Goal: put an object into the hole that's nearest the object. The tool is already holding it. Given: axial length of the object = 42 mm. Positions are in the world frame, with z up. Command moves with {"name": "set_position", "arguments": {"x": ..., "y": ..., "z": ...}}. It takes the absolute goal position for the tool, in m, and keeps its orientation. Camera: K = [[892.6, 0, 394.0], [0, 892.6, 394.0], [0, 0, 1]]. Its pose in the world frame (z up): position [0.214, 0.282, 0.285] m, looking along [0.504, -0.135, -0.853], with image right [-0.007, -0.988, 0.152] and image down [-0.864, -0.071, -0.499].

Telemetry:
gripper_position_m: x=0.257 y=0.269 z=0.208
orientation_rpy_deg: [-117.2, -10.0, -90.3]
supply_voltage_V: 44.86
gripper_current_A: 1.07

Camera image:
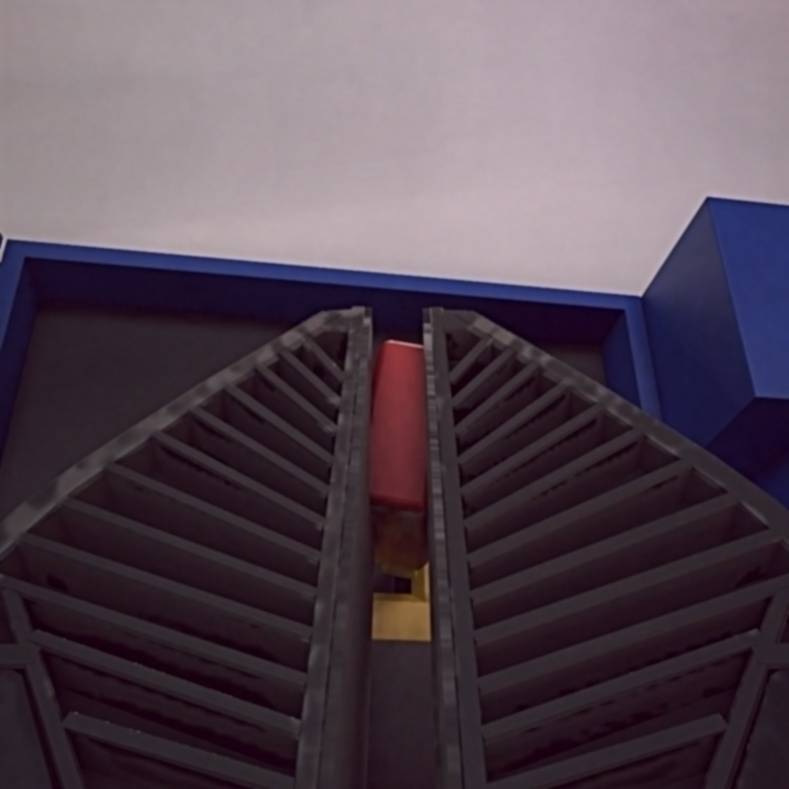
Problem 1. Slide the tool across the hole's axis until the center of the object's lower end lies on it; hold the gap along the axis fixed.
{"name": "set_position", "arguments": {"x": 0.257, "y": 0.271, "z": 0.208}}
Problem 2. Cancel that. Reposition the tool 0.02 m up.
{"name": "set_position", "arguments": {"x": 0.257, "y": 0.269, "z": 0.228}}
